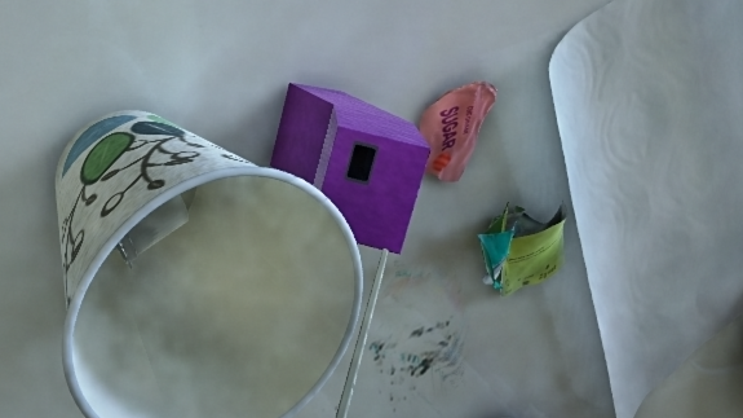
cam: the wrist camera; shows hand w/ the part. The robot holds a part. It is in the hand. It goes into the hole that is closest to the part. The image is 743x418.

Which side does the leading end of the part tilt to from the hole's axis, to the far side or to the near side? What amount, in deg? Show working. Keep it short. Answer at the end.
Leading end at (383, 258)
50 mm back along its center line: (355, 364)
If it were straight, that would be at (416, 379)
The difference has a component of 23.0 px to the near side
At about 5.68 px/mm, that's 23.0 / 5.68 = 4.0 mm
Its tail end leans asin(4.0 / 50) = 5° that way, so its leading end points to the far side
Answer: 5° to the far side

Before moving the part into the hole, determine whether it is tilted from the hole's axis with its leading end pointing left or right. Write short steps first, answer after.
Leading end at (383, 258)
50 mm back along its center line: (355, 364)
If it were straight, that would be at (416, 379)
The difference has a component of 55.2 px left
At about 6.14 px/mm, that's 55.2 / 6.14 = 9.0 mm
Its tail end leans asin(9.0 / 50) = 10° that way, so its leading end points right
Answer: right

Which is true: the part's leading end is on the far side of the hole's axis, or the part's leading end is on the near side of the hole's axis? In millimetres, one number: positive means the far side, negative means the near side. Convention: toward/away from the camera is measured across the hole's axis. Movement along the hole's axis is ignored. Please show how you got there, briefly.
Leading end at (383, 258), hole at (361, 163)
Gap along the axis ≈ 79.0 mm
Pushed straight in, it lands at (359, 167)
Its miss has a component of 3.5 px to the far side
Scale that way ≈ 2.83 px/mm
Offset = 3.5 / 2.83 = 1.2 mm
Answer: 1.2

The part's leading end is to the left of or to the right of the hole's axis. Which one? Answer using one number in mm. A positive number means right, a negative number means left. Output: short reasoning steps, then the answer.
Leading end at (383, 258), hole at (361, 163)
Gap along the axis ≈ 79.0 mm
Pushed straight in, it lands at (359, 167)
Its miss has a component of 3.0 px left
Scale that way ≈ 2.96 px/mm
Offset = 3.0 / 2.96 = 1.0 mm
Answer: -1.0
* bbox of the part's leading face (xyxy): [378, 246, 388, 270]
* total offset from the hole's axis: 1.6 mm
